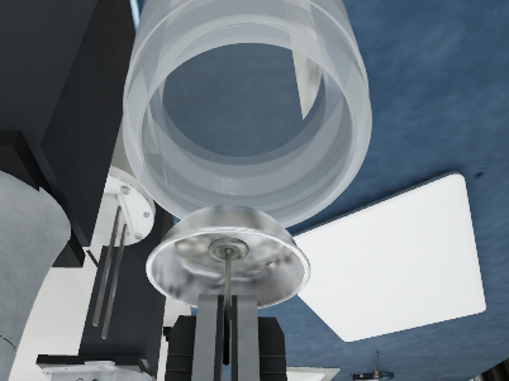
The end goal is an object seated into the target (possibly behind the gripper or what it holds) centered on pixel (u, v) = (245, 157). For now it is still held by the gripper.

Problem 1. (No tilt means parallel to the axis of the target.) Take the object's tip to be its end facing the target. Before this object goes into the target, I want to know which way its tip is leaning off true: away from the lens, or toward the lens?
Toward the lens
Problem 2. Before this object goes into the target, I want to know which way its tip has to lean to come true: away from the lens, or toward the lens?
Away from the lens
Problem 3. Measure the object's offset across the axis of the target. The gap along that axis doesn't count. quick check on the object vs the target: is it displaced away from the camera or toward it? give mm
away from the camera, 25.2 mm
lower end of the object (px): (229, 236)
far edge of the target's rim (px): (243, 227)
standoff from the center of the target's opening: 5.0 mm
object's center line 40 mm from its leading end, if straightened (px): (226, 358)
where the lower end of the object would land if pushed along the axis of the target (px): (229, 224)
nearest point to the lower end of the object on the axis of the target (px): (245, 170)
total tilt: 4 deg
